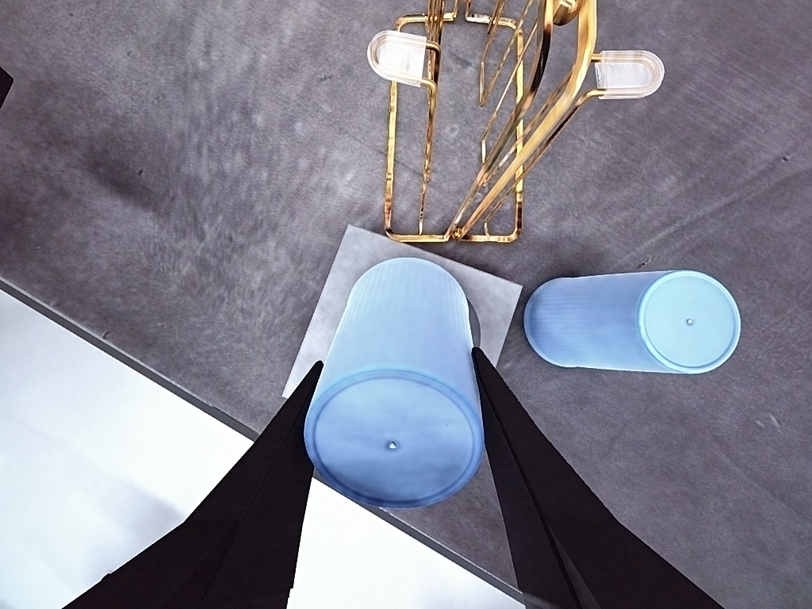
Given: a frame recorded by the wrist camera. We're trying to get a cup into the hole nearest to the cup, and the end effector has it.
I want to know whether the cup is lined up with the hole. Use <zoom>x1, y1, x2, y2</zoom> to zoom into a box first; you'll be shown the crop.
<zoom>230, 180, 600, 550</zoom>
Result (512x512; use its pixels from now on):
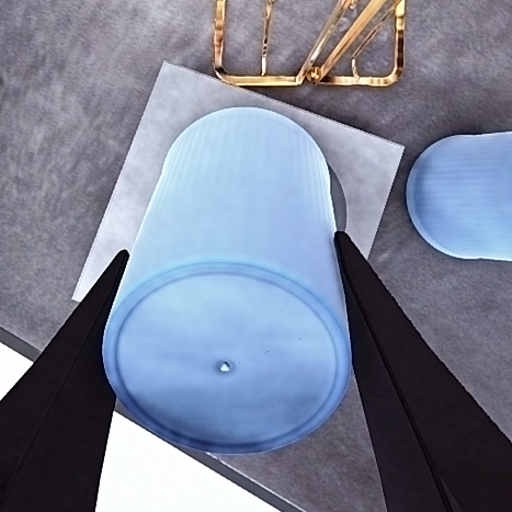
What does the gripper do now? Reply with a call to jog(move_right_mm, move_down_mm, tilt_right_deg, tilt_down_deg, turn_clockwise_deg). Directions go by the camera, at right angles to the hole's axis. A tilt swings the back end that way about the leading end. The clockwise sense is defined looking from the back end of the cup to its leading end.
jog(12.8, 12.1, 3, -23, 0)
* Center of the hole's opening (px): [268, 213]
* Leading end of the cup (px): [244, 190]
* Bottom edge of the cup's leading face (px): [246, 263]
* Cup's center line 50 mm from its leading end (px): [239, 240]
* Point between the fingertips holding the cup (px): [232, 245]
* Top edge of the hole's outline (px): [267, 135]
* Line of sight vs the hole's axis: 5°
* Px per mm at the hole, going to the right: 1.8
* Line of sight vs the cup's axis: 22°
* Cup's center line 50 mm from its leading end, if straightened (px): [247, 188]
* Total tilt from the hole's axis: 23°
